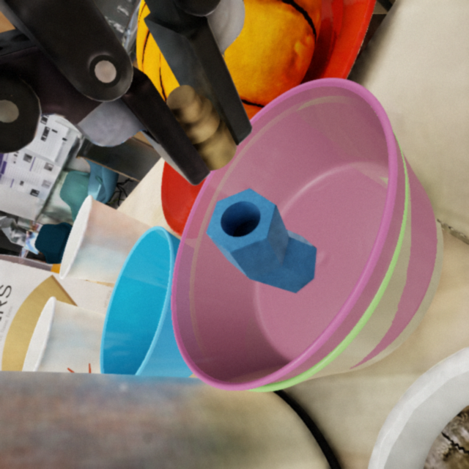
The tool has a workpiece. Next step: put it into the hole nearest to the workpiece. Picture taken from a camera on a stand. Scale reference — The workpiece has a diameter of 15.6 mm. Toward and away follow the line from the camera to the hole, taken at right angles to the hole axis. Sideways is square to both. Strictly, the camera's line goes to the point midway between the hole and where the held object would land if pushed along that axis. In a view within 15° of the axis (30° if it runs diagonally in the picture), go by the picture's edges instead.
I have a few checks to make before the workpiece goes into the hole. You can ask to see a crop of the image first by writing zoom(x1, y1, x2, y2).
zoom(110, 50, 340, 280)
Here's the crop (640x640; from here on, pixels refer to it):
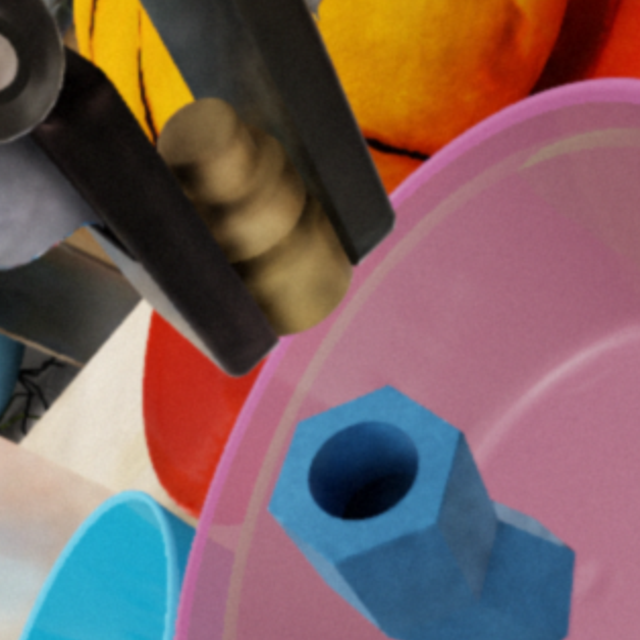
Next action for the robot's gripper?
Tilt the workpiece's tail end 3° to the right and 5° further from the camera, pivoting on its leading end. Move the workpiece 4.0 mm to the left and 4.0 mm nearer to the camera. Then slide it straight in.
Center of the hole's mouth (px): (362, 469)
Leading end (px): (292, 282)
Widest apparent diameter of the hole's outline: 116 px
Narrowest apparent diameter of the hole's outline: 93 px
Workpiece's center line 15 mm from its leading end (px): (237, 194)
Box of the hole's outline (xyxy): [308, 421, 418, 520]
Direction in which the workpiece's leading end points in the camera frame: [0.33, 0.40, 0.86]
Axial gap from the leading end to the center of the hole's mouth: 32.3 mm
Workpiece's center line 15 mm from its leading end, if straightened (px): (238, 184)
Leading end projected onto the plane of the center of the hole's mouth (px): (376, 436)
